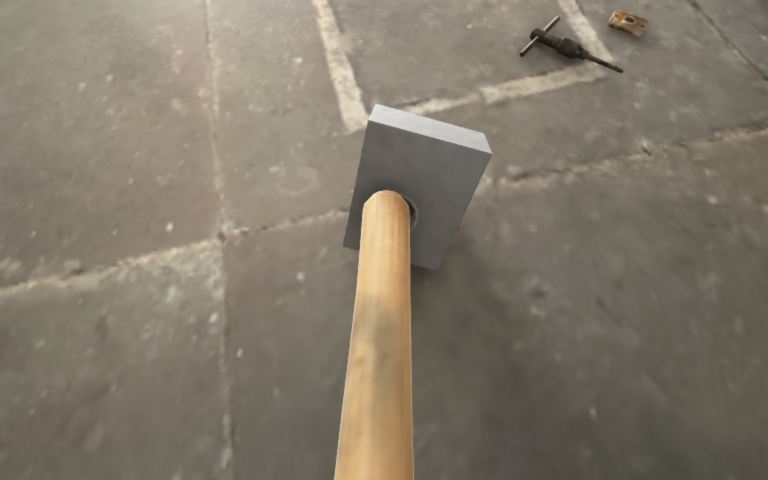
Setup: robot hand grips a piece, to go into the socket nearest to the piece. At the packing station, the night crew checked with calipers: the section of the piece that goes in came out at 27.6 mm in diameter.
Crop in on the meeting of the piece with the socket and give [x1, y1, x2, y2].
[240, 120, 510, 390]
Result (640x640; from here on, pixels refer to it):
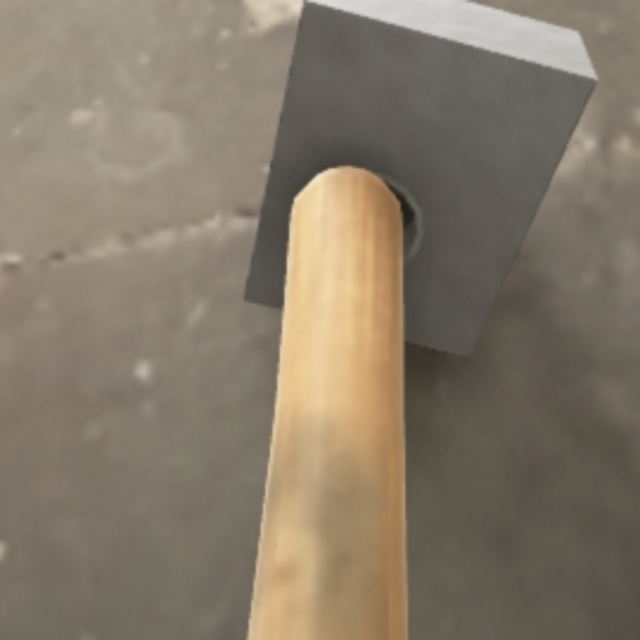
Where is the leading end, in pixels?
[346, 199]
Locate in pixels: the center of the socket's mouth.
[357, 227]
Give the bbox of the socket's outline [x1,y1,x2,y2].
[299, 175, 416, 275]
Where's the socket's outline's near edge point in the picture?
[367, 175]
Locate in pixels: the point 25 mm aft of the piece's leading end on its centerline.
[347, 269]
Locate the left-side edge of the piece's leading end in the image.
[301, 195]
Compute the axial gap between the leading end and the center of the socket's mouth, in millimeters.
4
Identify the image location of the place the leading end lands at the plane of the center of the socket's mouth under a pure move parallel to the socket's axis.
[347, 191]
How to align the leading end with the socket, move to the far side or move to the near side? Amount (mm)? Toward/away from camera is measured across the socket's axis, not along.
10 mm to the far side
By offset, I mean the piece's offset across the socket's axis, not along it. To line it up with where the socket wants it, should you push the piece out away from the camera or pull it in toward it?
Push out
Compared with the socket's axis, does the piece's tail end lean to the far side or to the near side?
Far side
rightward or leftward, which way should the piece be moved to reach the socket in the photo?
rightward
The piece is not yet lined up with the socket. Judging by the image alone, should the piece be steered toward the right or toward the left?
Toward the right
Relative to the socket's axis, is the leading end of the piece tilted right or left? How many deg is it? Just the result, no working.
8° left
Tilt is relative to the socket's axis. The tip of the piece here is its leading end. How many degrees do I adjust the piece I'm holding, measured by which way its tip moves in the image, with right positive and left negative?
8°
